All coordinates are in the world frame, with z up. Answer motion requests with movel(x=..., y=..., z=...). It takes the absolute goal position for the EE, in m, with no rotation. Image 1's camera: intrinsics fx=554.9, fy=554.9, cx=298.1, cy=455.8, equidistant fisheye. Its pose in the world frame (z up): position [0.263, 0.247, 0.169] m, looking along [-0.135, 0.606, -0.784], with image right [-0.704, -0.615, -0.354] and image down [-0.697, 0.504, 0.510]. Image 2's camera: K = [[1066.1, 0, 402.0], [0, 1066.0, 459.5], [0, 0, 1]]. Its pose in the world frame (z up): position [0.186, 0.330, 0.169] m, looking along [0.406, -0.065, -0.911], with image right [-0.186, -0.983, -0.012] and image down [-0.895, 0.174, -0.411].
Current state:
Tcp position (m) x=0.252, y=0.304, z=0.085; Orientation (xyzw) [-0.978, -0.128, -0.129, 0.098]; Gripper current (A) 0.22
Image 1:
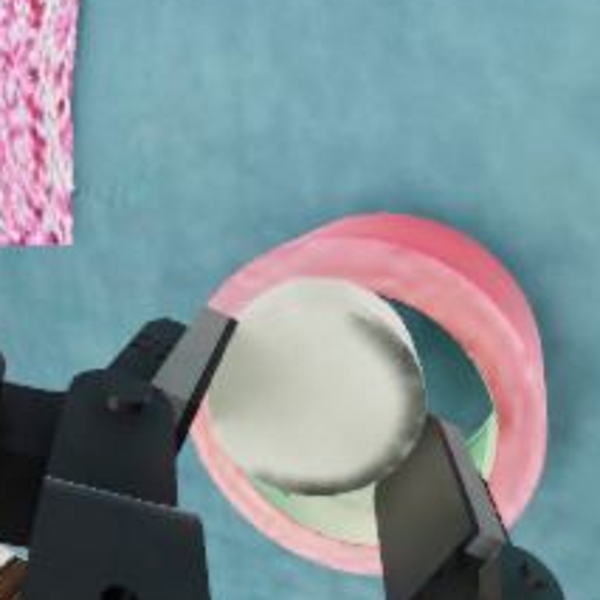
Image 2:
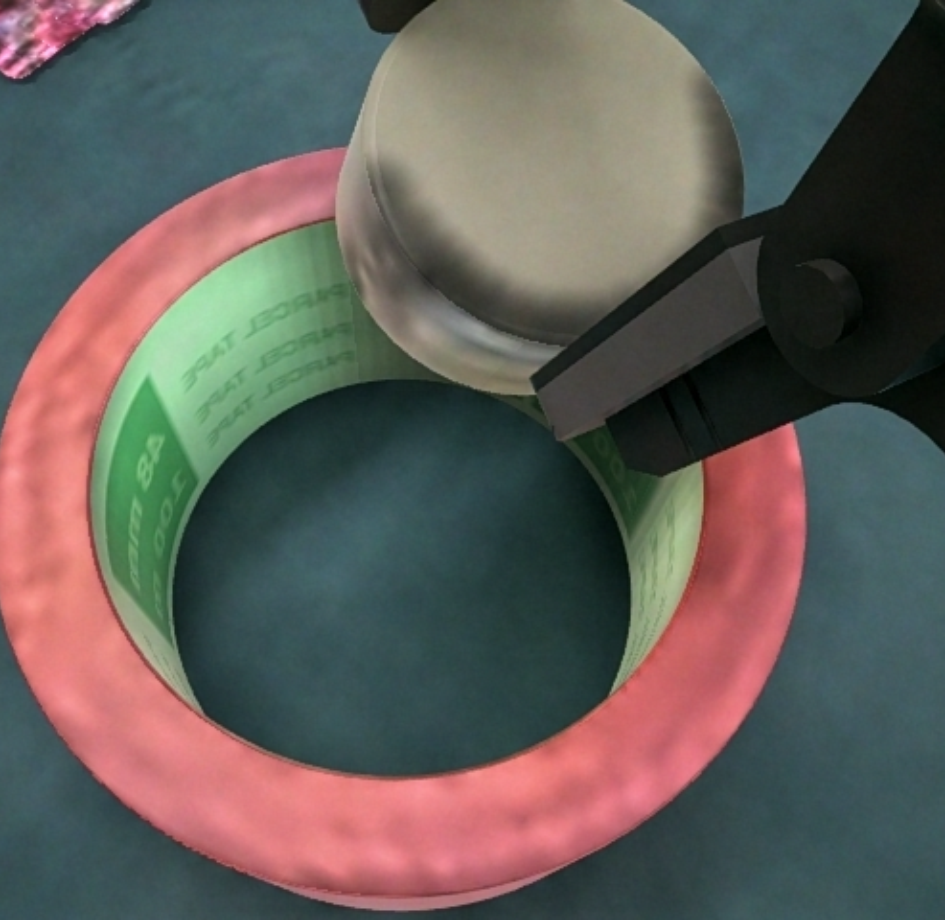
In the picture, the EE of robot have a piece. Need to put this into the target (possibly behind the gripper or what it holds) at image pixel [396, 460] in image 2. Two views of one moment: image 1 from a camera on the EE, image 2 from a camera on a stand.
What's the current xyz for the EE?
x=0.252, y=0.304, z=0.085
